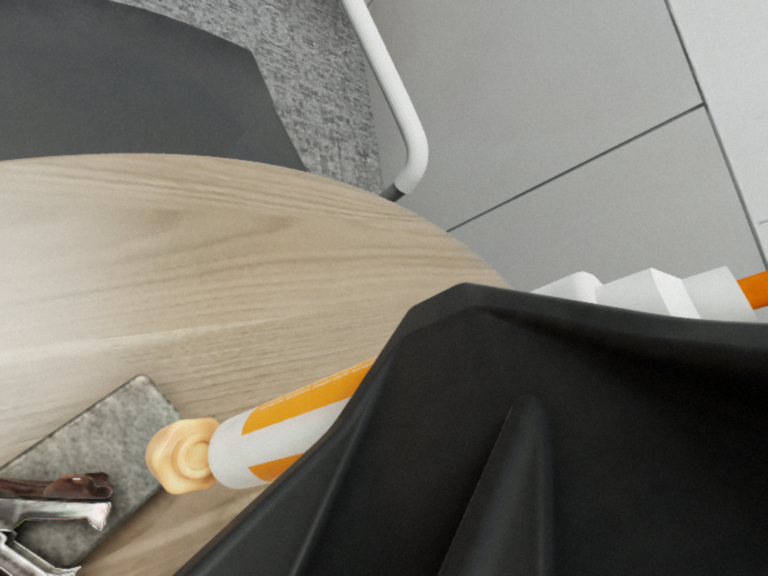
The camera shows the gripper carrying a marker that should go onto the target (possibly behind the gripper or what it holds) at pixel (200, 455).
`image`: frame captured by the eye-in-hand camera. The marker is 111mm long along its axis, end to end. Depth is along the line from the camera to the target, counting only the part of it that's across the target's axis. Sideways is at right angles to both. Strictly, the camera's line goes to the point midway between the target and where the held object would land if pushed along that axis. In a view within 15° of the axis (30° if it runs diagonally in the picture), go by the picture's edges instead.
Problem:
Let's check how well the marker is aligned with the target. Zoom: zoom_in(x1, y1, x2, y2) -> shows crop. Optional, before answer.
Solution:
zoom_in(120, 346, 350, 576)
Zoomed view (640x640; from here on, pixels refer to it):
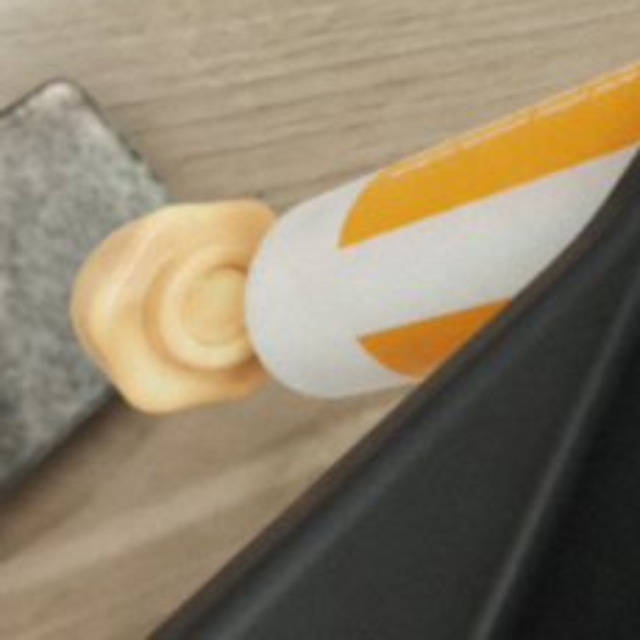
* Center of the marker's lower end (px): (337, 292)
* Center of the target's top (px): (224, 305)
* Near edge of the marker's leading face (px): (246, 274)
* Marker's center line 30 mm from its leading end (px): (532, 232)
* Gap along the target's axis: 4.4 mm
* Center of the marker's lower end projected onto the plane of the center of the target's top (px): (321, 290)
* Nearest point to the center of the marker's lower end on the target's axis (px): (238, 308)
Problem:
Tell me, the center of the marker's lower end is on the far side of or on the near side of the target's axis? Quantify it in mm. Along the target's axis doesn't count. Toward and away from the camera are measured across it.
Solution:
Far side, 8.2 mm
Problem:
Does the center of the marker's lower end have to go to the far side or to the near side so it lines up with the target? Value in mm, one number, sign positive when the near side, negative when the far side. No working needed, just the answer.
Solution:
8.2
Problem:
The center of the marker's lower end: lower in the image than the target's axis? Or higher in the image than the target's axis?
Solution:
Higher
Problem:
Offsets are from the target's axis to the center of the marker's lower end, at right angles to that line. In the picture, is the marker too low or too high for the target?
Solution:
It's too high in the picture.
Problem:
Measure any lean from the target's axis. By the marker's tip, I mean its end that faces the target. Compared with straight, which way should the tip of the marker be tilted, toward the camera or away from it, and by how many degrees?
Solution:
Away from the camera, 6°
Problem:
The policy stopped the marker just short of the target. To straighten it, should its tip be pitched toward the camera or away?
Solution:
Its tip should be pitched away from the camera.
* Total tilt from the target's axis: 13°
